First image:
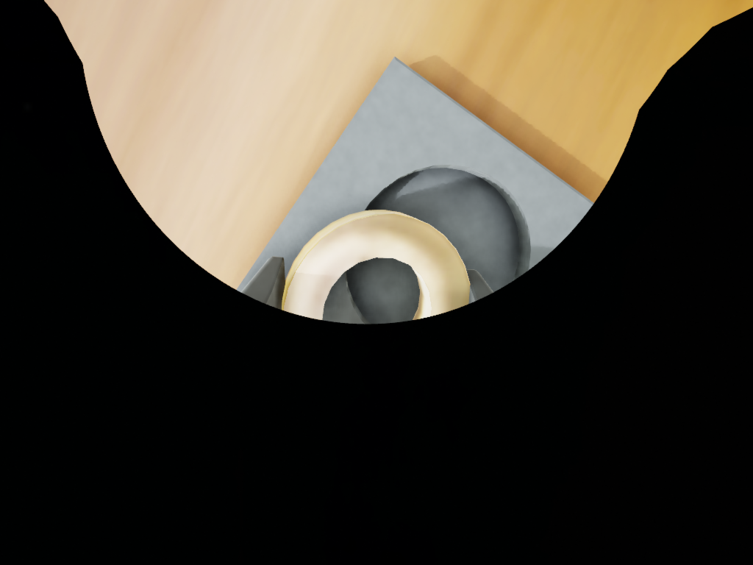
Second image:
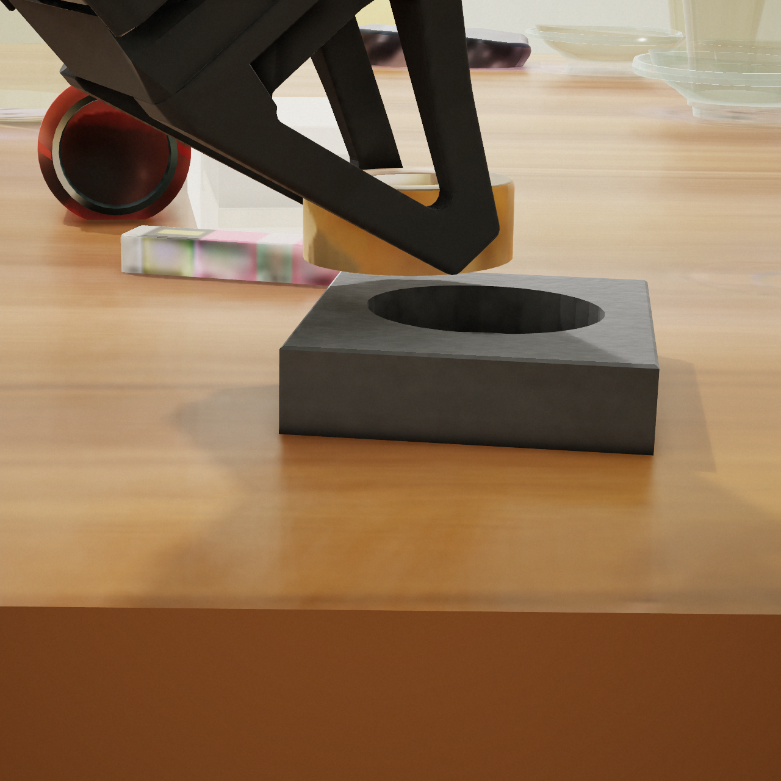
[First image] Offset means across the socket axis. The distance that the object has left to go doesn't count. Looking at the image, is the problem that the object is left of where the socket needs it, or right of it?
It's left of it.
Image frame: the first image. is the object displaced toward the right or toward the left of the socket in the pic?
toward the left
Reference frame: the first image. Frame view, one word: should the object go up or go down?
up
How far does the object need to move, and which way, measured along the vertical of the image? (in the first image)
9 mm toward the top
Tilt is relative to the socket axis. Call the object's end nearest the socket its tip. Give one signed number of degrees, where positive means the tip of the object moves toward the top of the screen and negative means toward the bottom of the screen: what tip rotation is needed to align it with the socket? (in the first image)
-2
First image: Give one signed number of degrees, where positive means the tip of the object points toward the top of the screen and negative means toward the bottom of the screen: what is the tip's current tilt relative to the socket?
2
